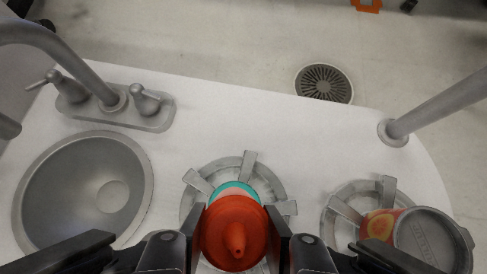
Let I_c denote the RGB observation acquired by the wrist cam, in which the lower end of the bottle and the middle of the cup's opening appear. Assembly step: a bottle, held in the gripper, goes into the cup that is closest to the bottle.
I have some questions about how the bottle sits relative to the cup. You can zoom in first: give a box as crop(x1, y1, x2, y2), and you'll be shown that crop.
crop(160, 100, 310, 250)
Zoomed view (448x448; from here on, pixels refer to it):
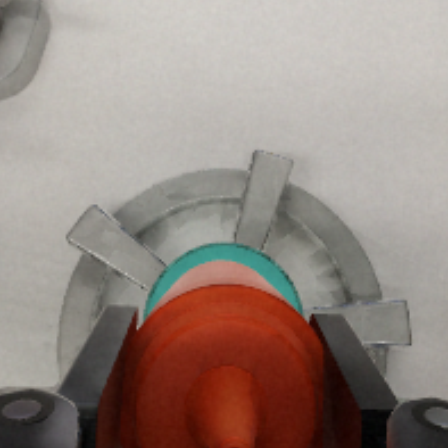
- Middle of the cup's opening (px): (223, 323)
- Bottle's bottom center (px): (221, 321)
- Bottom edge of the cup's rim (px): (222, 409)
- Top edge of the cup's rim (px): (225, 244)

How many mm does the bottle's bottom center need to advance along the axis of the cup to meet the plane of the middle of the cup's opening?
Unclear from nearly end-on: probably 0 to 20 mm. A side view would settle it.
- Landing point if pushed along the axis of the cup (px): (221, 321)
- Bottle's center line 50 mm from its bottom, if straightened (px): (219, 313)

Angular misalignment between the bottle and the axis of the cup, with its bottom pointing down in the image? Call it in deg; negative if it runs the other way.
-10
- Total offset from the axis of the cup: 0.8 mm
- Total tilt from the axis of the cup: 10°
